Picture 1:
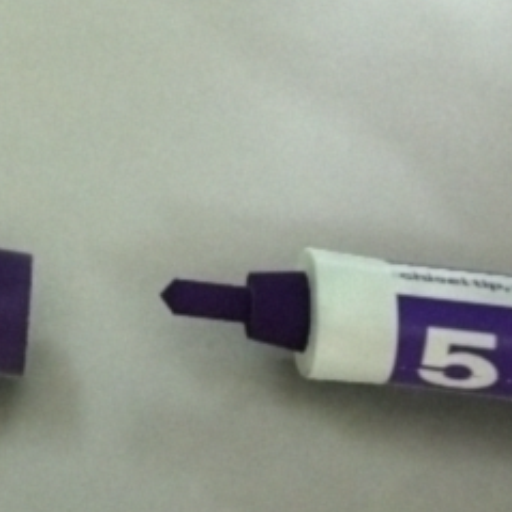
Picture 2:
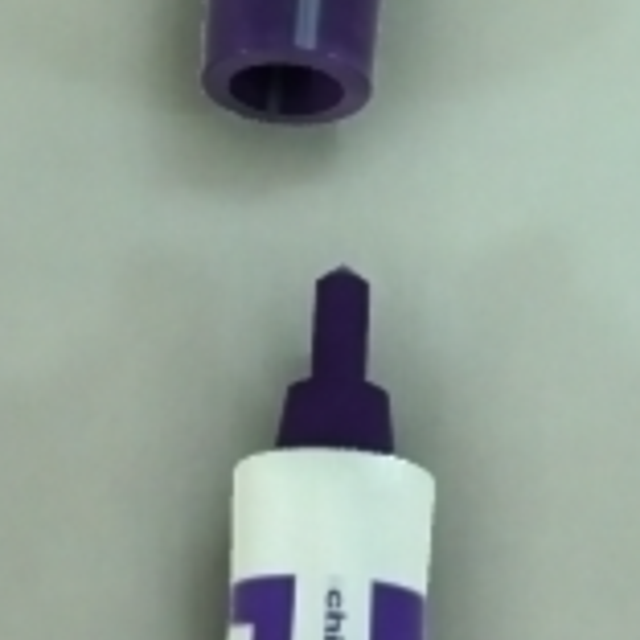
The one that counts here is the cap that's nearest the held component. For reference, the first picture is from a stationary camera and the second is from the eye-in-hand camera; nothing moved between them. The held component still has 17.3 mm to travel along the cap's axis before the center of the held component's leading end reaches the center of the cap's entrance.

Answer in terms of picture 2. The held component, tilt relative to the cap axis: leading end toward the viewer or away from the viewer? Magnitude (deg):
0°
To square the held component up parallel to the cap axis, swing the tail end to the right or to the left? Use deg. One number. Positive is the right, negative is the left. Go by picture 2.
-1
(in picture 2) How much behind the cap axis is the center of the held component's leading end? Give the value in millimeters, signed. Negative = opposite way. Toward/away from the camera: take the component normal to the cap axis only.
-0.7
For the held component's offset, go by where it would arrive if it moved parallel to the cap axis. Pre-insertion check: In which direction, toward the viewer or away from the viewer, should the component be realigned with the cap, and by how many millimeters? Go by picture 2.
Away from the viewer, 0.7 mm
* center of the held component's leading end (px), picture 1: (158, 294)
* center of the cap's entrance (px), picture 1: (29, 315)
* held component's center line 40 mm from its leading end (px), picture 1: (468, 331)
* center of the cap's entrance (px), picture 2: (285, 90)
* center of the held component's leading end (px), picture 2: (343, 263)
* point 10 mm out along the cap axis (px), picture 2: (277, 186)
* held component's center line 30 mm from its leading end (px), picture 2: (327, 606)
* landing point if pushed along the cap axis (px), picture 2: (354, 91)
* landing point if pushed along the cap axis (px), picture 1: (32, 278)
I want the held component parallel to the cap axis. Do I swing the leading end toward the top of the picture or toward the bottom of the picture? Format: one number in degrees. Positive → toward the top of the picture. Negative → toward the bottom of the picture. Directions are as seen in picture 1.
0
